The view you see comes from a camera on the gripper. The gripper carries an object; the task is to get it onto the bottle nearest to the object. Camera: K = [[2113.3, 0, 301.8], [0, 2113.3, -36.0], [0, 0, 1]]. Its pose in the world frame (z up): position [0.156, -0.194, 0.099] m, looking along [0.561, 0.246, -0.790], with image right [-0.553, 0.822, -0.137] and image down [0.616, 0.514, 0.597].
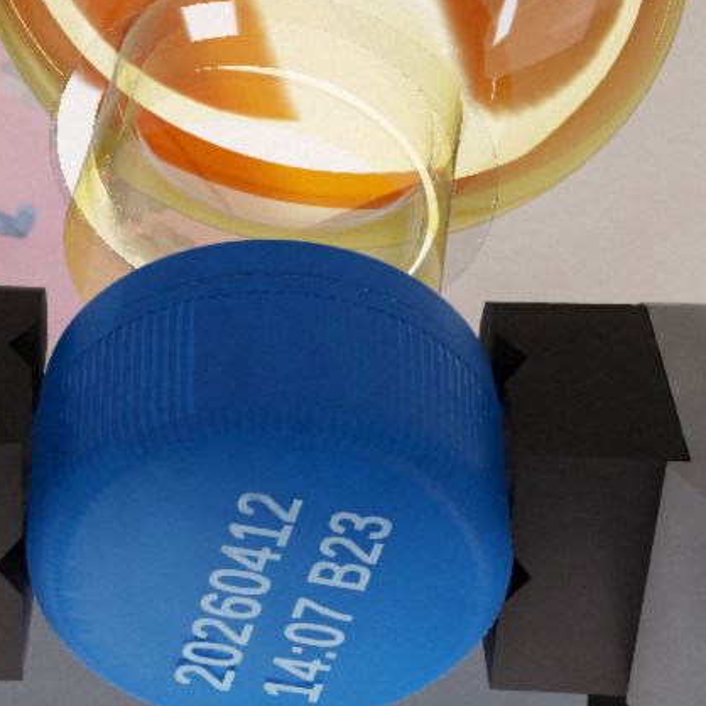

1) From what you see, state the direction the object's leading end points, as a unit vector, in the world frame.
[0.13, -0.09, -0.99]
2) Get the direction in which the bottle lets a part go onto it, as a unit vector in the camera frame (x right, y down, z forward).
[0.14, -0.60, 0.79]
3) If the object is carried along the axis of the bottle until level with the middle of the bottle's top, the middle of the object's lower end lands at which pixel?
(308,207)
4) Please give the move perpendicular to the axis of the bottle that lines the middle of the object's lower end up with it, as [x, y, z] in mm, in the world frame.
[1.8, -2.4, 0.0]
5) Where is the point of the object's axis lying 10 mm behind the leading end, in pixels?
(268,530)
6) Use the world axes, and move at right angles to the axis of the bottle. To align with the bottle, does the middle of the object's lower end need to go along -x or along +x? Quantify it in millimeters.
+x, 1.8 mm
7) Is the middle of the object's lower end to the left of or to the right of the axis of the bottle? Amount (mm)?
right, 3.0 mm
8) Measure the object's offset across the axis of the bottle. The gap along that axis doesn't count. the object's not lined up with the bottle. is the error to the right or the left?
to the right
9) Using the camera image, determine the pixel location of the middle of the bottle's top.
(264,204)
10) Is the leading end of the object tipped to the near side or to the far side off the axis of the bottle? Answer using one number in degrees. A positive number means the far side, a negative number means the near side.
+4
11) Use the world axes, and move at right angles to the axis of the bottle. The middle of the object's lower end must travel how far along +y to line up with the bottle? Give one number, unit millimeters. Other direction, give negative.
-2.4
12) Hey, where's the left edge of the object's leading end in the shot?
(43,379)
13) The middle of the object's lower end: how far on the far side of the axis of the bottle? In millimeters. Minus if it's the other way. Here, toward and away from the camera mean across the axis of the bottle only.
-0.6
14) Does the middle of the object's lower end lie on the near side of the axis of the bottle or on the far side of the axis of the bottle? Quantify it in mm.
near side, 0.6 mm
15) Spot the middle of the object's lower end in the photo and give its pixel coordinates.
(269,404)
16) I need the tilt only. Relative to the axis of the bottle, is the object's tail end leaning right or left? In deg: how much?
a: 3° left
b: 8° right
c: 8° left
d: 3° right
b
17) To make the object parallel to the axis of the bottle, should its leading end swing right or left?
right
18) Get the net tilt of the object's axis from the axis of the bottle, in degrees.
9°
